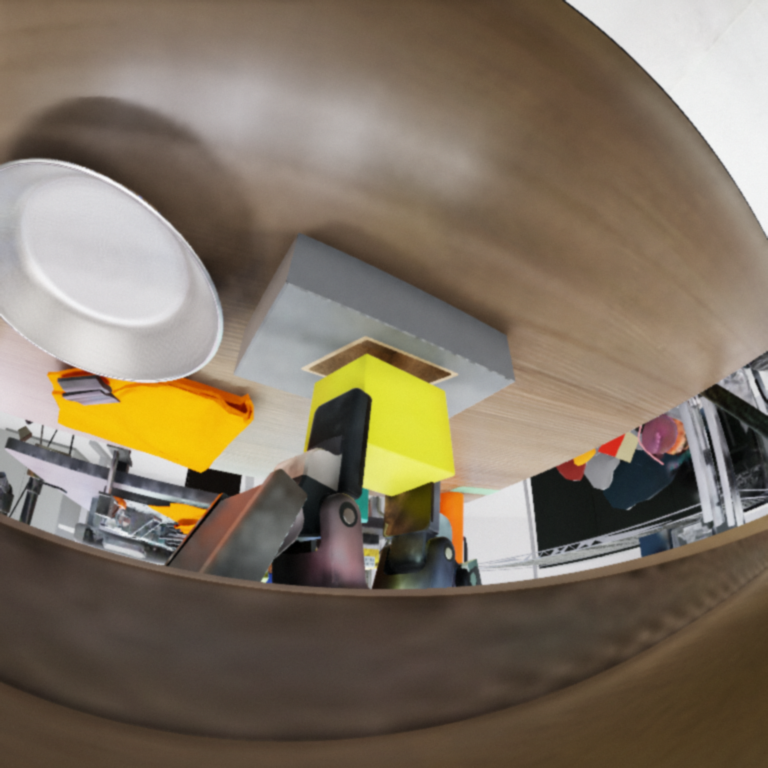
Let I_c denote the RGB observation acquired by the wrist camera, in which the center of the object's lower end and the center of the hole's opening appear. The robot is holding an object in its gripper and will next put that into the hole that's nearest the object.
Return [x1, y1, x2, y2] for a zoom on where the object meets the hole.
[210, 260, 500, 550]
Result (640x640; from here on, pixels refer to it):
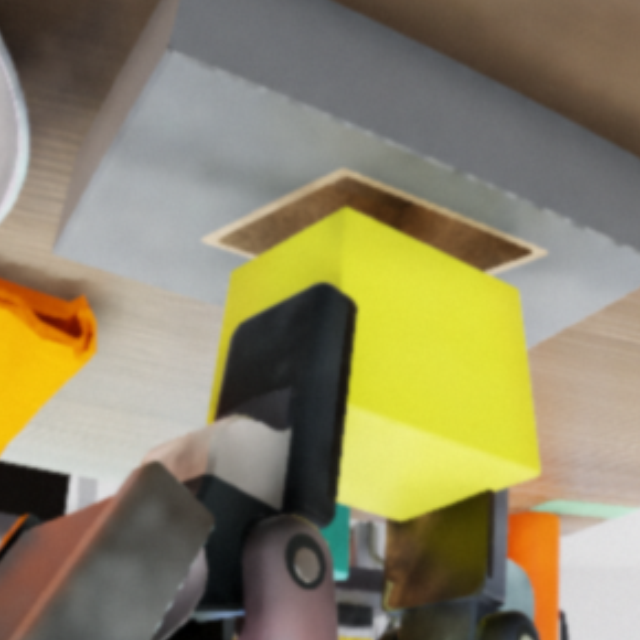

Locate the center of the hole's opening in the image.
(375, 246)

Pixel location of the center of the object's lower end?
(376, 280)

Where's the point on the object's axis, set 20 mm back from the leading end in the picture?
(374, 367)

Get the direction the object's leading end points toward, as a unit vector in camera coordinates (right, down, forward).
[0.01, -0.73, 0.68]

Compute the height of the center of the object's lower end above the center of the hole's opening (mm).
9

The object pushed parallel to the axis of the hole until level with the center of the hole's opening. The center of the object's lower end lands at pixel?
(377, 239)

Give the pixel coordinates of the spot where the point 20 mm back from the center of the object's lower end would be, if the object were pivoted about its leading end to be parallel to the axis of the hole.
(374, 379)

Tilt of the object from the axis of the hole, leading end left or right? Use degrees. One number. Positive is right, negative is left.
0

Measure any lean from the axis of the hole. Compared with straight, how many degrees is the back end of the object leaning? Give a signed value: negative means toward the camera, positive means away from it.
-12°

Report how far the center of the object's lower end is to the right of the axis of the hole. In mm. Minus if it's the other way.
0

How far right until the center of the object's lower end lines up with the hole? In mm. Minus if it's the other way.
0

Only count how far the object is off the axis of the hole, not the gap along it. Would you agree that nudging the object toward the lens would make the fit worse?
Yes

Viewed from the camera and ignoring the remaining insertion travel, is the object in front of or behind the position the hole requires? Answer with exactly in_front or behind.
in_front

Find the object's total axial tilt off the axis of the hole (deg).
12
